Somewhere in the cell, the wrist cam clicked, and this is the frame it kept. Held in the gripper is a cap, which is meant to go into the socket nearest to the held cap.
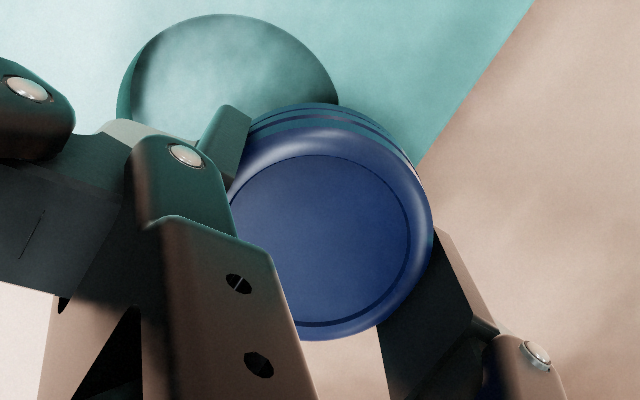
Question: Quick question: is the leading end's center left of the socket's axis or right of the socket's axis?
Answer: right
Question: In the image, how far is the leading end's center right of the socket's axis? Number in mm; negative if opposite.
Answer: +18.7
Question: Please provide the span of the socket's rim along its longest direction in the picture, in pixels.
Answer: 228
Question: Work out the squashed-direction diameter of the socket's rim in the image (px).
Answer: 209
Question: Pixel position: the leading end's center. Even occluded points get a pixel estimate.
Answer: [312, 204]
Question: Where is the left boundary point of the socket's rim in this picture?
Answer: [116, 119]
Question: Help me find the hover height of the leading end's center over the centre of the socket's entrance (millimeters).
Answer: 3.9
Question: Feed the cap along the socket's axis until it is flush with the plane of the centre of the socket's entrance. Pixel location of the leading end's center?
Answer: [312, 196]
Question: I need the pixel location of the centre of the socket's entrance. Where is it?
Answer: [230, 128]
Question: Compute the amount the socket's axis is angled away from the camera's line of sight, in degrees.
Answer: 21.8
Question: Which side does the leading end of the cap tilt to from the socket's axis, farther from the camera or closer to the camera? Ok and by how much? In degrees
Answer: 5.5° farther
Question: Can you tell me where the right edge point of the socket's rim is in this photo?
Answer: [341, 138]
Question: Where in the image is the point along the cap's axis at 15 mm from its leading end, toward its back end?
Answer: [314, 234]
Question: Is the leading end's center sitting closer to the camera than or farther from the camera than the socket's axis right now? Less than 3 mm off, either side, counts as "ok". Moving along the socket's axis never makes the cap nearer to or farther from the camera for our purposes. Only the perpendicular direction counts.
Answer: farther
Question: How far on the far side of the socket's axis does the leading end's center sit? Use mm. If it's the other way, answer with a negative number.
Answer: +14.3
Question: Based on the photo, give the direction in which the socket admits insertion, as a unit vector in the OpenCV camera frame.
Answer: [-0.04, -0.46, 0.88]
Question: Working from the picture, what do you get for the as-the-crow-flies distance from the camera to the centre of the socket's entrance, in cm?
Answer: 12.8 cm
